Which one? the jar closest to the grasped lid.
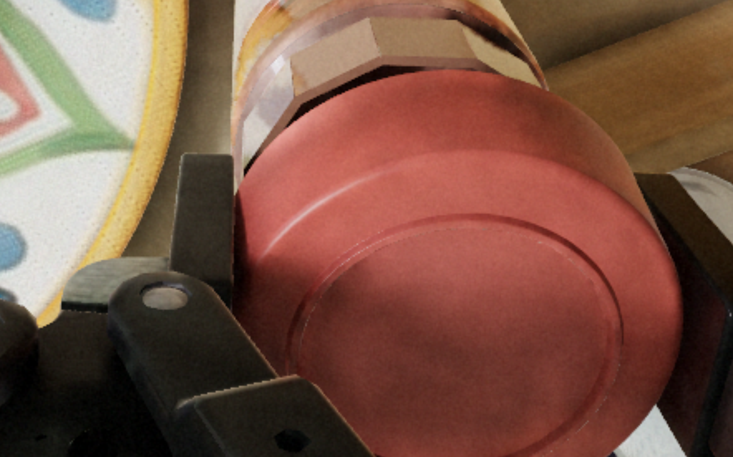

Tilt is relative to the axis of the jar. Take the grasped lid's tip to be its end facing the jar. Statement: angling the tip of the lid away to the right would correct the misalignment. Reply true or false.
false

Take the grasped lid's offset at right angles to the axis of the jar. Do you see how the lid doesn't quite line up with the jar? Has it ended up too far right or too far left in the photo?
It's ended up too far right.

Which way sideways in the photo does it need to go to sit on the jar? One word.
left

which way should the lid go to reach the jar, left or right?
left

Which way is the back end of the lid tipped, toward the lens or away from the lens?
Away from the lens

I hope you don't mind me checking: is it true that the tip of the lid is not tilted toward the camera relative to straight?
No

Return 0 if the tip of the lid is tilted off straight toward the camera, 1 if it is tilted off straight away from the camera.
0
